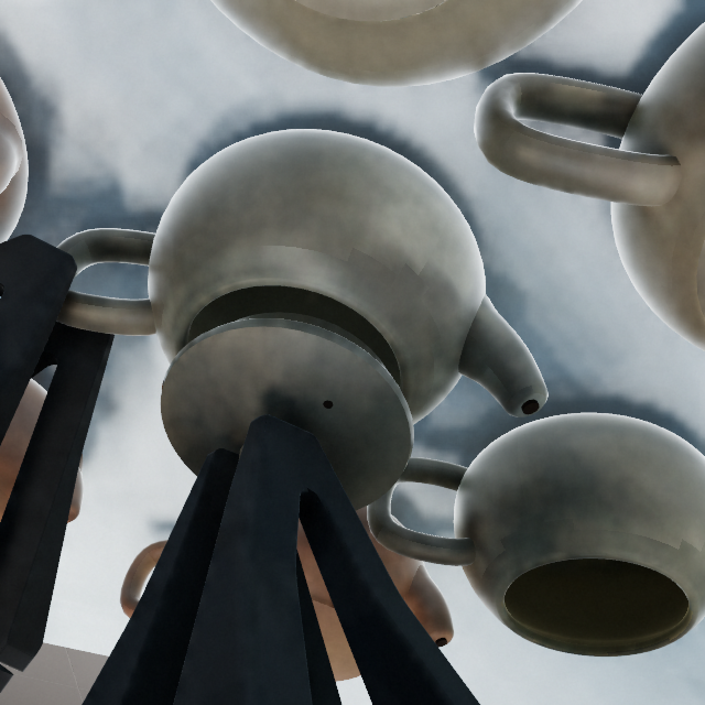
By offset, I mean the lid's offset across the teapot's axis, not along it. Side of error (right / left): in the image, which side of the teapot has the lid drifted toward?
Right
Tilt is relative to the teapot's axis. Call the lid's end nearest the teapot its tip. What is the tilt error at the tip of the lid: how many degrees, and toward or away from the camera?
6° away from the camera
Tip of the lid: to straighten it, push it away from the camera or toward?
Toward
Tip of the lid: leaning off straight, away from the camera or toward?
Away
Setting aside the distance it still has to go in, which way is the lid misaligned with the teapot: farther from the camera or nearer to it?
Farther
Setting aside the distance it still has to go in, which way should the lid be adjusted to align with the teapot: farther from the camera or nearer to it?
Nearer
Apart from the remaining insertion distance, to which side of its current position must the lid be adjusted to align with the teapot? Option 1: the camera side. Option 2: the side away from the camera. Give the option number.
1
